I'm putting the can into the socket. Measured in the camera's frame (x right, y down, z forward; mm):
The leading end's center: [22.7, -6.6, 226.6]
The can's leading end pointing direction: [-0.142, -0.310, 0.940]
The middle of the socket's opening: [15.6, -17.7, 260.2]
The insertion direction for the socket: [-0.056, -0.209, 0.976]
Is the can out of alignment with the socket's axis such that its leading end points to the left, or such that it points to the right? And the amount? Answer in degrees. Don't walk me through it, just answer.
Left, 5°
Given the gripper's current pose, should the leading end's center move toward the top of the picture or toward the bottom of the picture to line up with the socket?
Up
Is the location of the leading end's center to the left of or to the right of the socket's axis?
Right
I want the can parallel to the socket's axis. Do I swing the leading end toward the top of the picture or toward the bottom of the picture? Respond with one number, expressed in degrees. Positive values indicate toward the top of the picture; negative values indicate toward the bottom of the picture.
-6
